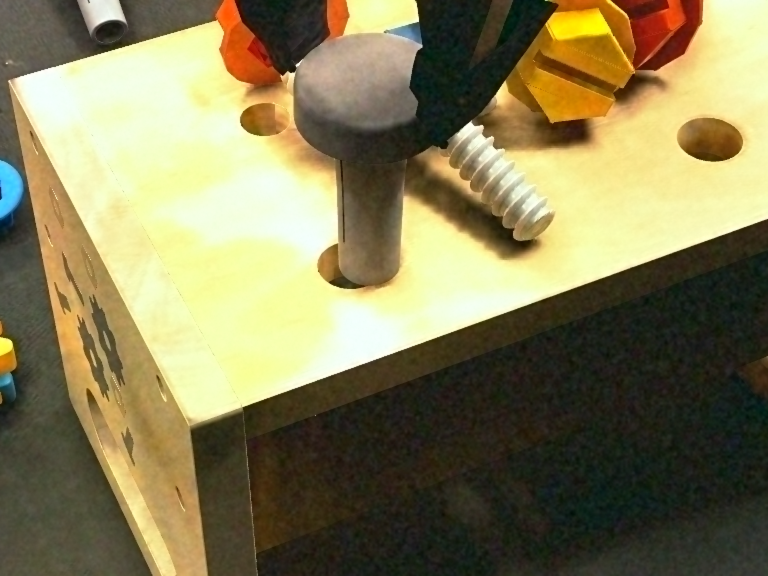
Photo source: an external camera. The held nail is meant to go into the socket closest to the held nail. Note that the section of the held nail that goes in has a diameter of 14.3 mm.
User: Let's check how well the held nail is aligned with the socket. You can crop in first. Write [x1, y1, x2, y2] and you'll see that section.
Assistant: [260, 130, 510, 380]
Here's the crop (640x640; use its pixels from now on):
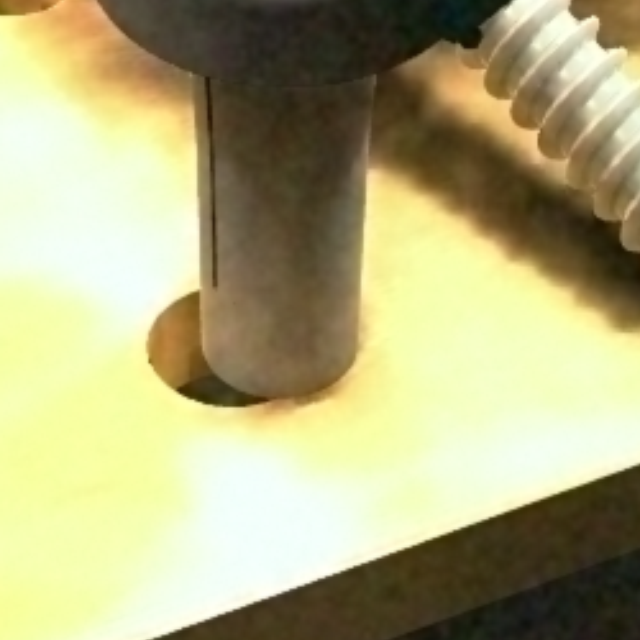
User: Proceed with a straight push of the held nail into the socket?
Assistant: No. Move the held nail 4.2 mm left and 0.8 mm away from the camera. Then guide it straight in.
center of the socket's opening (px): (233, 344)
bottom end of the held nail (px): (280, 345)
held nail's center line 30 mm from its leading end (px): (282, 94)
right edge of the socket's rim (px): (319, 343)
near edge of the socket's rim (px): (233, 407)
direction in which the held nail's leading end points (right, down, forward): [-0.01, 0.70, 0.72]
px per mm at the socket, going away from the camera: 8.0
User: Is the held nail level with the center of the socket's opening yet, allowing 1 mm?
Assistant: yes
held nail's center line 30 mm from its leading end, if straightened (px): (279, 98)
